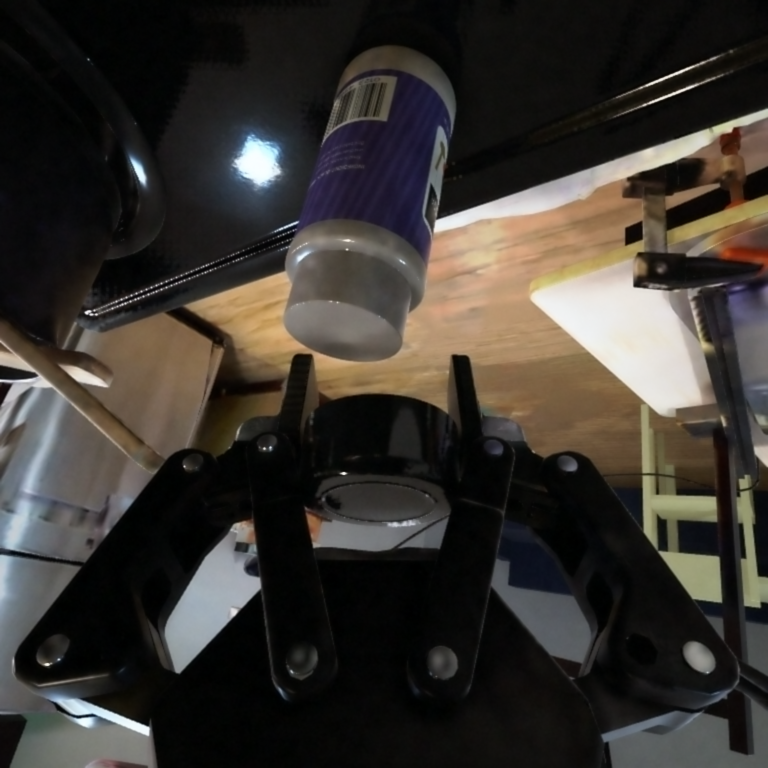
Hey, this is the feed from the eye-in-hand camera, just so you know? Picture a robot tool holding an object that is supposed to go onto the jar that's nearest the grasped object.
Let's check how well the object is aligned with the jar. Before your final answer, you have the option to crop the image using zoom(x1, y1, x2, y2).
zoom(210, 140, 650, 580)
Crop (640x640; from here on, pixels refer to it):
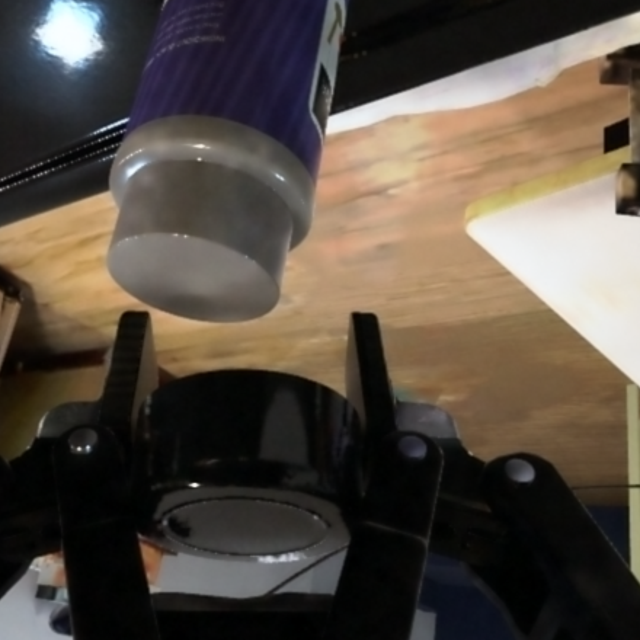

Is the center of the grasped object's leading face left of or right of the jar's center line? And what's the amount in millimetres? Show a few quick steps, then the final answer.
Leading end at [248, 425], jar at [192, 283]
Gap along the axis ≈ 29.8 mm
Pushed straight on, it lands at [272, 296]
Its miss has a component of 81.0 px right
Scale that way ≈ 4.58 px/mm
Offset = 81.0 / 4.58 = 17.7 mm
Final answer: Right, 17.7 mm

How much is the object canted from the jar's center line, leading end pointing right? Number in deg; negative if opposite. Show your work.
Leading end at [248, 425]
20 mm back along its center line: [244, 520]
If it were straight, that would be at [230, 524]
The difference has a component of 12.1 px right
At about 5.25 px/mm, that's 12.1 / 5.25 = 2.3 mm
Its back end leans asin(2.3 / 20) = 7° that way, so its leading end points left
Final answer: -7

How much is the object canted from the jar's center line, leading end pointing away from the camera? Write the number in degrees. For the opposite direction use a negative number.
11

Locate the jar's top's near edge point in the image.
[197, 238]

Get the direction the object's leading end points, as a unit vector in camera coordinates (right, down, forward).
[0.03, -0.84, 0.54]

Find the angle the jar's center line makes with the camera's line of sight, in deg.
63°
